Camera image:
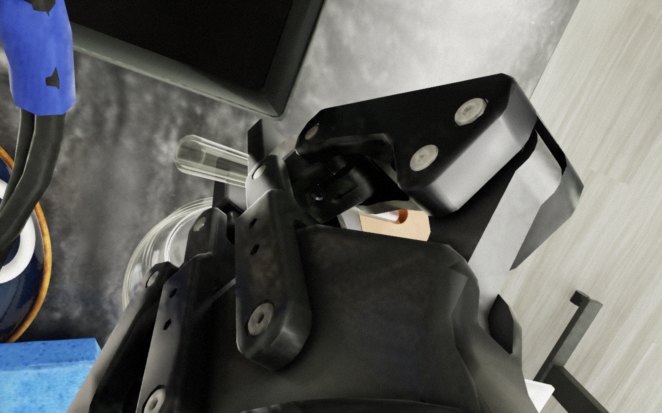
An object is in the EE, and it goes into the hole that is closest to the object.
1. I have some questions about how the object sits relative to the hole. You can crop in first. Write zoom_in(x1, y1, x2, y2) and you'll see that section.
zoom_in(350, 150, 450, 250)
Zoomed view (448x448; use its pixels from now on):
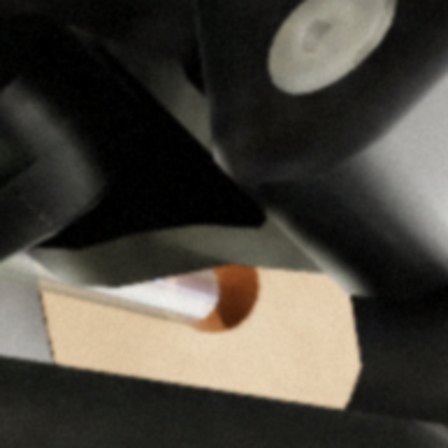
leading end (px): (186, 289)
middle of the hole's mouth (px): (212, 286)
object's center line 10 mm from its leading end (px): (168, 284)
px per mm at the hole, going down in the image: 6.7
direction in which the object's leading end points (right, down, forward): [0.37, 0.09, 0.93]
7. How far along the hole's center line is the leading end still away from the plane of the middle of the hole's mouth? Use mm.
Unclear when looking along the axis: roughly 0 to 8 mm. A look from the side would help.
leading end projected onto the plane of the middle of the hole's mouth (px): (188, 290)
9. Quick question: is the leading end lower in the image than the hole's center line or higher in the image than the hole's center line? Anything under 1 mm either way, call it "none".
none
